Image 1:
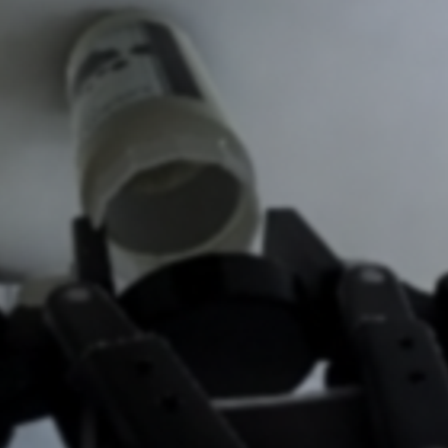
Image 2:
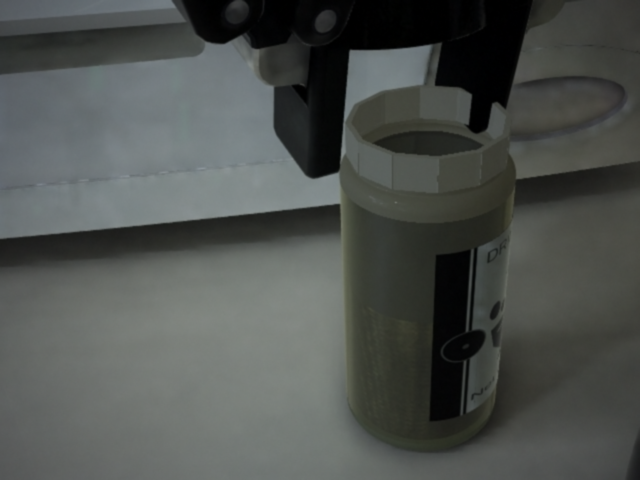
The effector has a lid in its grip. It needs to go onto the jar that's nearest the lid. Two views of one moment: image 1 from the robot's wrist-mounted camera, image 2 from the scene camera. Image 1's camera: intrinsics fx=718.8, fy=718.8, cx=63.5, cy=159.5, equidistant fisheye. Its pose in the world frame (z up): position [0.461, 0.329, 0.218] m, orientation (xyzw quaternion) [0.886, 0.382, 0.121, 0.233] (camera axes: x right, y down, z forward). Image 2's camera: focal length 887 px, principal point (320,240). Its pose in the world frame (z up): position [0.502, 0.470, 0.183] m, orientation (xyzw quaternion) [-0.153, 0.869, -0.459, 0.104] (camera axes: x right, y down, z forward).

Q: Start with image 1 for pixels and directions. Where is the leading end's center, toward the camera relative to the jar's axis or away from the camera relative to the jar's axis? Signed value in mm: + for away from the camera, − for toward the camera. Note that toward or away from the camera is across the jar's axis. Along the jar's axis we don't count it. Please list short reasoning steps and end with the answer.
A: Image 1: leading end at (206,326), jar at (178,227)
Image 2: leading end at (391,22), jar at (428,119)
Let g be the gap along the axis, d the offset away from image 1's camera, and s the offset to the right in image 1
s ≈ 0.1 mm
In image 1 it looks 21.6 mm out along the axis: 0.61 g + 0.79 d = 21.6
In image 2 it looks 21.6 mm out along the axis: 0.9 g + 0.28 d - 0.34 s = 21.6
Solving: g = 20.4 mm, d = 11.6 mm
=> 11.6
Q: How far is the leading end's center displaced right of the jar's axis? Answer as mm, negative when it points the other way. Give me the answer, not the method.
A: 0.1
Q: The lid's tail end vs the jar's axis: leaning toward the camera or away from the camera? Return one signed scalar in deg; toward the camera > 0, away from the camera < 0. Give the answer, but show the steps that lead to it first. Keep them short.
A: Leading end at (206,326)
10 mm back along its center line: (214,364)
If it were straight, that would be at (215,360)
The difference has a component of 3.8 px away from the camera
At about 3.26 px/mm, that's 3.8 / 3.26 = 1.2 mm
Its tail end leans asin(1.2 / 10) = 7° that way, so its leading end points toward the camera
=> -7
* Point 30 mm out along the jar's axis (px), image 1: (204,319)
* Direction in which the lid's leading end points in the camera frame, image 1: [-0.03, -0.61, 0.79]
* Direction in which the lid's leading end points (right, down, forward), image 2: [0.09, 0.88, 0.46]
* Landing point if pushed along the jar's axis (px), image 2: (391,105)
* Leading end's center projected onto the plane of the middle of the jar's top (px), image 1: (189,265)
